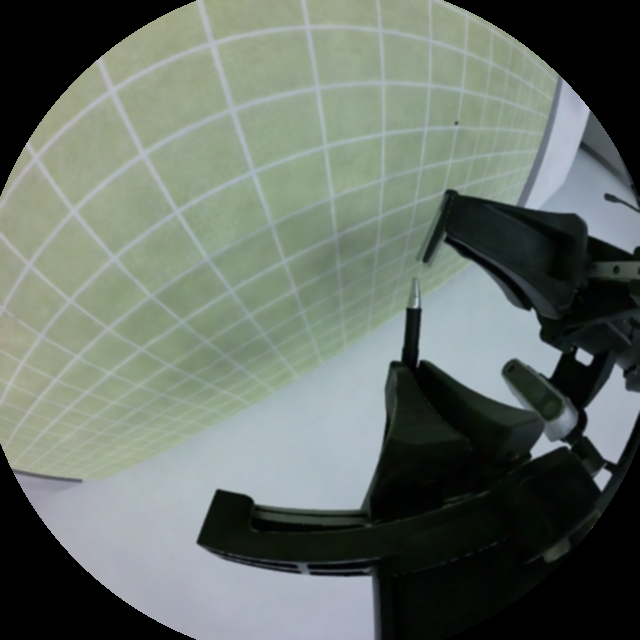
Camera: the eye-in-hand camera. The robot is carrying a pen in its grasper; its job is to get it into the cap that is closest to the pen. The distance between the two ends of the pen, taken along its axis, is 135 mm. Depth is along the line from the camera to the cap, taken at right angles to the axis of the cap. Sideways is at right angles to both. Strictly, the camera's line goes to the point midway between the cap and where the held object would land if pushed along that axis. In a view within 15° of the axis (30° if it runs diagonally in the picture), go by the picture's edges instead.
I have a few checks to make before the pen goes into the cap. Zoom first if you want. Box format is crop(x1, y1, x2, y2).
crop(350, 240, 460, 350)
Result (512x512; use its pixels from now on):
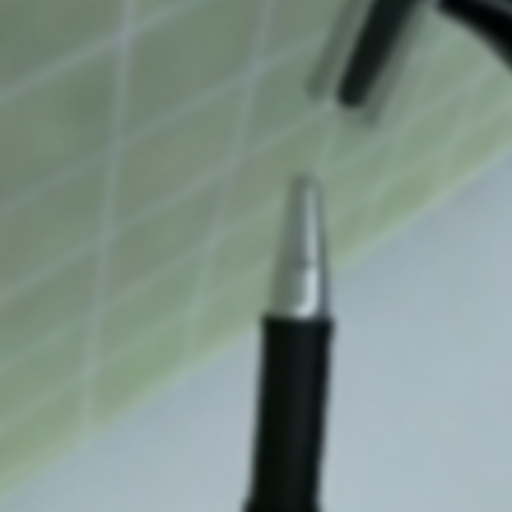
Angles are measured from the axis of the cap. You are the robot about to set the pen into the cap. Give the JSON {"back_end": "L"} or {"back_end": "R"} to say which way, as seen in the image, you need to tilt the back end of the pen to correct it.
{"back_end": "L"}
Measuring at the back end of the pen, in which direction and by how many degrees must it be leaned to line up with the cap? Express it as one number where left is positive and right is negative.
+25°
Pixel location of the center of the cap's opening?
(338, 112)
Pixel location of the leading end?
(303, 175)
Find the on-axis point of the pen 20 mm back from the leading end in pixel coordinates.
(295, 357)
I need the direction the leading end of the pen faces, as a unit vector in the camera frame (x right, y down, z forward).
[0.02, -0.99, -0.14]
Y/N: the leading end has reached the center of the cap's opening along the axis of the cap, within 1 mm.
no
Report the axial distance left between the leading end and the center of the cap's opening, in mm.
8
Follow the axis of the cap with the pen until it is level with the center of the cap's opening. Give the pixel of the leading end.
(334, 110)
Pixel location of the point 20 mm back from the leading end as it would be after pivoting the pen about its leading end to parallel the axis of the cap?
(222, 335)
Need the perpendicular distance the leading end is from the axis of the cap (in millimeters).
0
